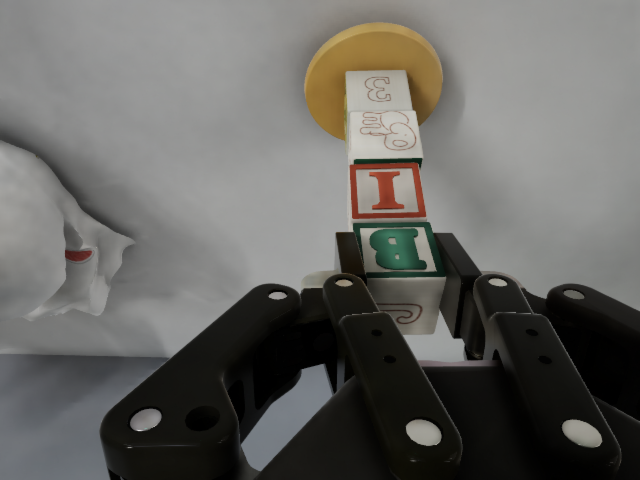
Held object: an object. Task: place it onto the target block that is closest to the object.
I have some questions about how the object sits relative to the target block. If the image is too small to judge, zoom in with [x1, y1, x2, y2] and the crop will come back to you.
[310, 160, 530, 380]
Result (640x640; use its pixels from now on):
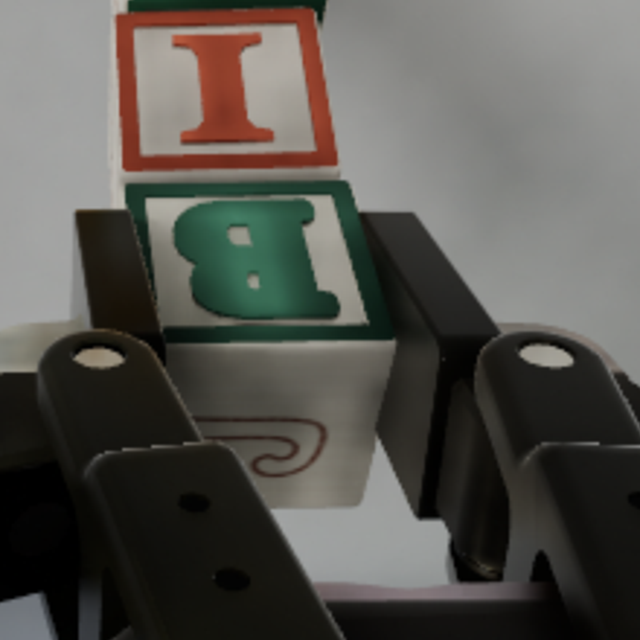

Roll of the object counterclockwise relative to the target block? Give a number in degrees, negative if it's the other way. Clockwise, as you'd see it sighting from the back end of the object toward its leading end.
-1

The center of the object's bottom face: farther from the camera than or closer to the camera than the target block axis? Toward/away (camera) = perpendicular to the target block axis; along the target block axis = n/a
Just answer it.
closer

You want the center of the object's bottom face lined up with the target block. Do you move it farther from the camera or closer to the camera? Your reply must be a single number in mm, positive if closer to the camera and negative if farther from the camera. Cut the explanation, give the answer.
-5.1

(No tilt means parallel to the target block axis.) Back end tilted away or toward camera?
toward

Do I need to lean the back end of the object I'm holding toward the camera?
No.

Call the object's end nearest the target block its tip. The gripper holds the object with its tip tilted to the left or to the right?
The tip is tilted to the left.

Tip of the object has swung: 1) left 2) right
1

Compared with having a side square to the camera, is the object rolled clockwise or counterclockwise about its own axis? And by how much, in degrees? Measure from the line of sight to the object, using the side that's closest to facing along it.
clockwise, 12°

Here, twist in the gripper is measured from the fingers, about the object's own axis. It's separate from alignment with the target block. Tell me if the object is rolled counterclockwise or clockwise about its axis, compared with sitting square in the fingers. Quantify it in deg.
counterclockwise, 1°

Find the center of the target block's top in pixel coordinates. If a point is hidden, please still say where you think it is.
[221, 235]

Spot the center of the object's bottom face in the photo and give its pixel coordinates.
[225, 265]

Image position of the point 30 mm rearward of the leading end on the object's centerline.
[255, 433]

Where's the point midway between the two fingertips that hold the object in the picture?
[236, 285]

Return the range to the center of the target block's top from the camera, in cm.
19.4 cm

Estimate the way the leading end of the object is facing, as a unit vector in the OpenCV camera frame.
[-0.01, -0.65, 0.76]

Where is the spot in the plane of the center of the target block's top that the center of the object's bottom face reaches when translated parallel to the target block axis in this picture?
[220, 215]

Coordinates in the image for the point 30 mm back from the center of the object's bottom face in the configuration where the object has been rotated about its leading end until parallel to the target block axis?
[246, 468]

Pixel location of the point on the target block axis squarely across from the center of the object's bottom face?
[226, 284]
